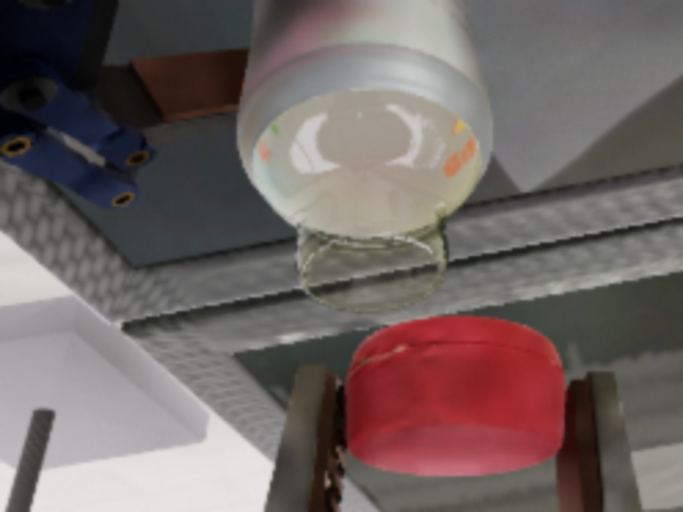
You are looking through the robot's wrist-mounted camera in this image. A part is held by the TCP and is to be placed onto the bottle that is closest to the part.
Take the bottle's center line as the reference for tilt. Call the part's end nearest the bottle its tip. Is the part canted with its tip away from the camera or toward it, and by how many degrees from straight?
Tip toward the camera, 5°
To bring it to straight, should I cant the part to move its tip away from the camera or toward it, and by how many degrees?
Tip away from the camera, 5°
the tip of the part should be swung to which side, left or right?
left
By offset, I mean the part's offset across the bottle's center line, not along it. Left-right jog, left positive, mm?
15.0 mm
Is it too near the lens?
Yes
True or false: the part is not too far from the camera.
True
